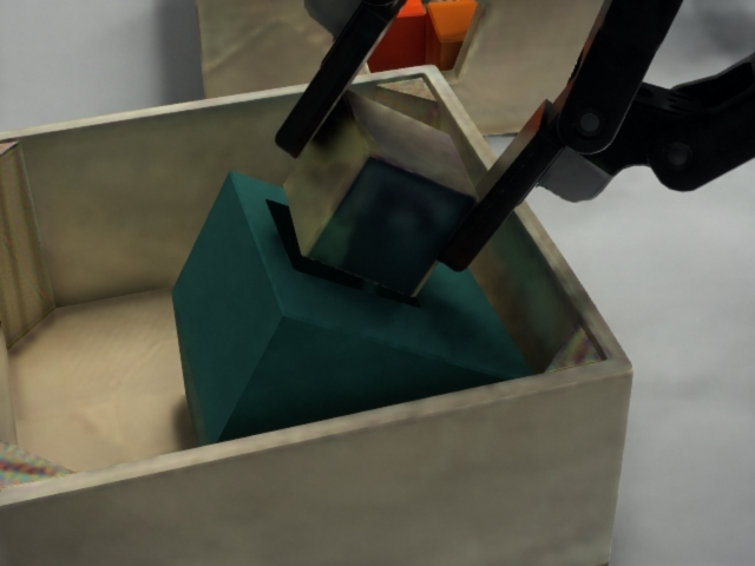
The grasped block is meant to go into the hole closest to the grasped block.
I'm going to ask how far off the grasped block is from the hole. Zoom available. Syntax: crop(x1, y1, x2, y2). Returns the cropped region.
crop(210, 140, 510, 440)
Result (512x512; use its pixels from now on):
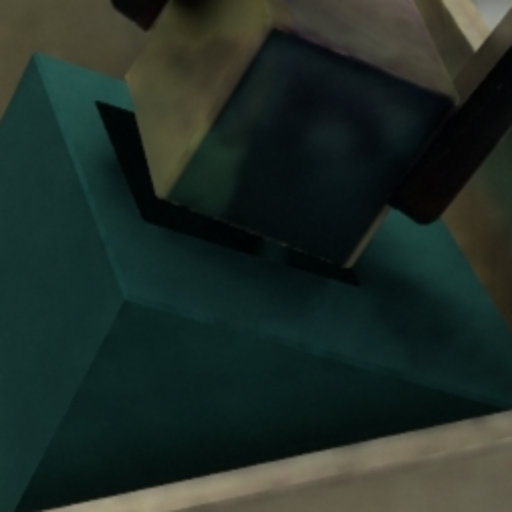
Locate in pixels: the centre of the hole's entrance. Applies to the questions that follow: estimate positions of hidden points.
[225, 191]
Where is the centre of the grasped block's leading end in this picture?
[234, 172]
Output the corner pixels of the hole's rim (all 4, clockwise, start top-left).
[93, 99], [297, 165], [362, 288], [143, 221]
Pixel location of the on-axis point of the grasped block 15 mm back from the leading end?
[292, 82]
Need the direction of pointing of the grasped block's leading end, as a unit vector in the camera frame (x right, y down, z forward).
[-0.50, 0.76, 0.42]
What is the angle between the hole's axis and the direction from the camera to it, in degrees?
68.2
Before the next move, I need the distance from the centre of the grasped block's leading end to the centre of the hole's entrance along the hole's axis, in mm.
4.2
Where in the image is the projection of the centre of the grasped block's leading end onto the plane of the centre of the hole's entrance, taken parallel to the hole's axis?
[220, 199]
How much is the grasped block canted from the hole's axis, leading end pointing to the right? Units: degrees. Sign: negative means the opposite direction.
-4.2
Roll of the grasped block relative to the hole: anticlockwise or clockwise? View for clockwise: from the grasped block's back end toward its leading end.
clockwise
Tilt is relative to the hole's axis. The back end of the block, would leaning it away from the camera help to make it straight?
Yes
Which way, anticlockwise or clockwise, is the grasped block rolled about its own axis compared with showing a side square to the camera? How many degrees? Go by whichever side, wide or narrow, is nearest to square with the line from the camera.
26.1° anticlockwise
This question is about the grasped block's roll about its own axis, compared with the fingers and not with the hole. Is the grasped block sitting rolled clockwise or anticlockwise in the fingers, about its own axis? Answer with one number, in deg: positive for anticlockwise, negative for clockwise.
24.5
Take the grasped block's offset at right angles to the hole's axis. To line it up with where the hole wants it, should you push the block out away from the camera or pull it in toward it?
Push out
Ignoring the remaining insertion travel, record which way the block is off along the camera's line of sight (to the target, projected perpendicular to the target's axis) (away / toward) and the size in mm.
Toward, 3.1 mm
